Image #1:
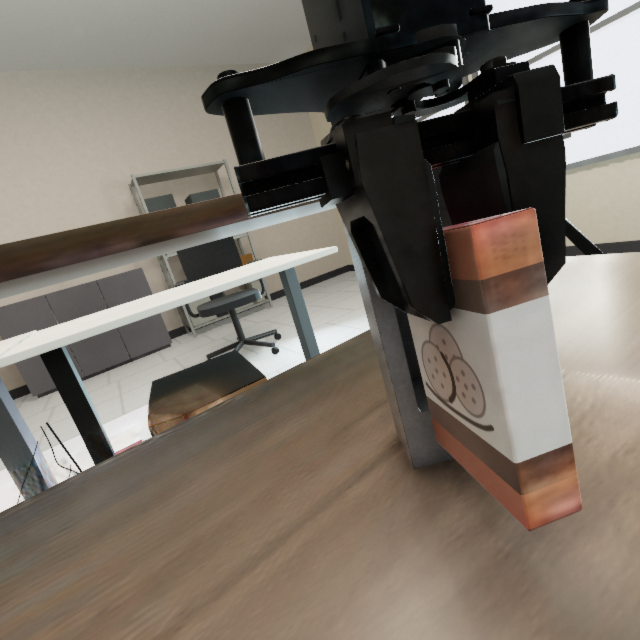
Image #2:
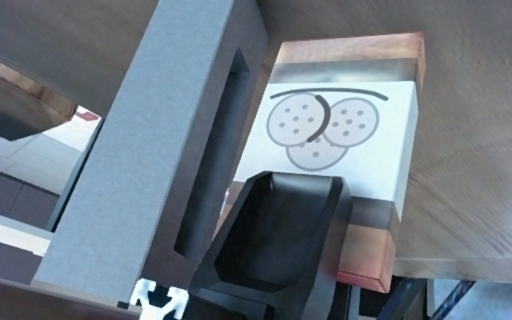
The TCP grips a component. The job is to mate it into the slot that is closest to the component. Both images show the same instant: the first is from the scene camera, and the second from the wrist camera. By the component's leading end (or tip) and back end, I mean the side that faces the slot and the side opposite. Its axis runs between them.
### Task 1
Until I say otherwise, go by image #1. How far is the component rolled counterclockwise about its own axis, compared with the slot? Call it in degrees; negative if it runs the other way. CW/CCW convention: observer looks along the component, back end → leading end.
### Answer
-1

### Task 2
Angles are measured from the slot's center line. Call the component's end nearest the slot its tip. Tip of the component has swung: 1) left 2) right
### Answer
1

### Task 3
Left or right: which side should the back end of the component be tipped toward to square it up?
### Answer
Left

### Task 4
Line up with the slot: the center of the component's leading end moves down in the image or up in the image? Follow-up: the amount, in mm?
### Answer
3.2 mm up

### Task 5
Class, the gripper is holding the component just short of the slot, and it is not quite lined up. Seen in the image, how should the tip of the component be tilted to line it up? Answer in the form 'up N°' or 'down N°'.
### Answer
up 6°

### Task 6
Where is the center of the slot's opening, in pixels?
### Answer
(420, 322)

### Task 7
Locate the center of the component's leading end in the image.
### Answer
(434, 341)

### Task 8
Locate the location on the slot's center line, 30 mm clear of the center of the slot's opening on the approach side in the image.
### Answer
(450, 347)

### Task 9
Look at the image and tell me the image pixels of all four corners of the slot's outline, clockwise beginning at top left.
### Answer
(376, 230), (421, 217), (458, 402), (419, 413)

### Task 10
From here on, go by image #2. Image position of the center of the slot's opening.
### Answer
(218, 146)

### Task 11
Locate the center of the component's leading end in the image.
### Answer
(259, 141)

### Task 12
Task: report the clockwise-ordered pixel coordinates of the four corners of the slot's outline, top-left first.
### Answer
(237, 43), (250, 73), (196, 263), (172, 250)

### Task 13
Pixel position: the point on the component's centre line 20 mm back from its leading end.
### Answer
(316, 144)

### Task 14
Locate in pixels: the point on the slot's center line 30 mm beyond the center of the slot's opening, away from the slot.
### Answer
(303, 153)

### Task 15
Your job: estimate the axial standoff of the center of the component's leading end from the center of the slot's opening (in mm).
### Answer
14.4

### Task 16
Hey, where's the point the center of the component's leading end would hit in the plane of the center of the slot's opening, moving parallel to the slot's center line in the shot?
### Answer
(220, 138)

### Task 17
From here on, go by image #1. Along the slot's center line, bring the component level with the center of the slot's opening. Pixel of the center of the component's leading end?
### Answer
(421, 330)
